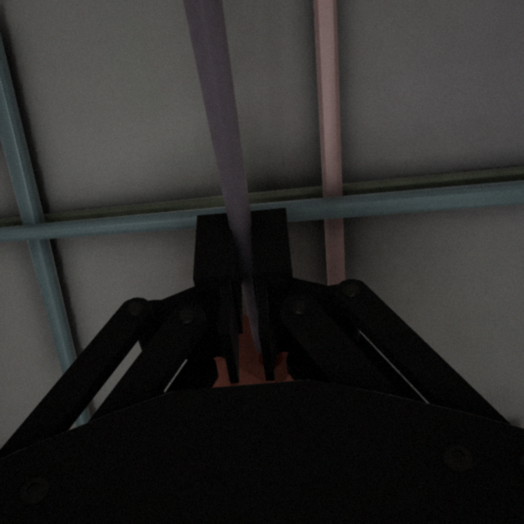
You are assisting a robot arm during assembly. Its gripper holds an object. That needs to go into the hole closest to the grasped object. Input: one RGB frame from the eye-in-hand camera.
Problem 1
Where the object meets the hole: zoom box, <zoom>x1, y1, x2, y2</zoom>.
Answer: <zoom>220, 270, 320, 370</zoom>
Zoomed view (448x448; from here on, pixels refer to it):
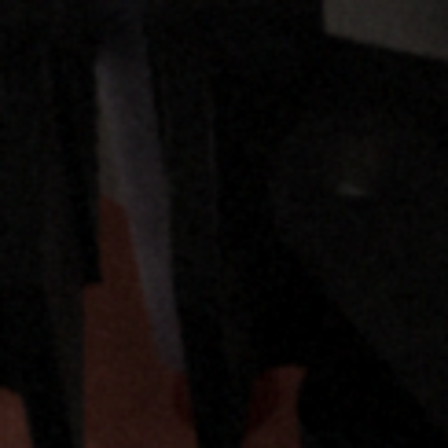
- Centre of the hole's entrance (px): (226, 391)
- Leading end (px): (186, 356)
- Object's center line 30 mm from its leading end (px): (135, 52)
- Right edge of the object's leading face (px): (215, 351)
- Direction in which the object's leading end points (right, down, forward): [0.09, 0.64, 0.76]
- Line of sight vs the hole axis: 28°
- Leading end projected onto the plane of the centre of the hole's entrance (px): (188, 367)
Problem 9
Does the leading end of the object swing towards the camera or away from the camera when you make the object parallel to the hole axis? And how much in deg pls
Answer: Away, 4°
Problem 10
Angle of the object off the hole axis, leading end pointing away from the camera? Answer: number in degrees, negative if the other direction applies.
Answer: -4
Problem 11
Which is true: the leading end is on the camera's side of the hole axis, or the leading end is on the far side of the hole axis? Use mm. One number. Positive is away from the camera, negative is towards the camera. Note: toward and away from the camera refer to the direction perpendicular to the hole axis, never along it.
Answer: 1.9
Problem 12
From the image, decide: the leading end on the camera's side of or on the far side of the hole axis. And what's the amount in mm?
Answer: Far side, 1.9 mm
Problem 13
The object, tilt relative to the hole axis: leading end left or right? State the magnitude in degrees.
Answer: Right, 1°
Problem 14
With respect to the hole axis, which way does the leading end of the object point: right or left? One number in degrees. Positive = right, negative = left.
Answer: 1
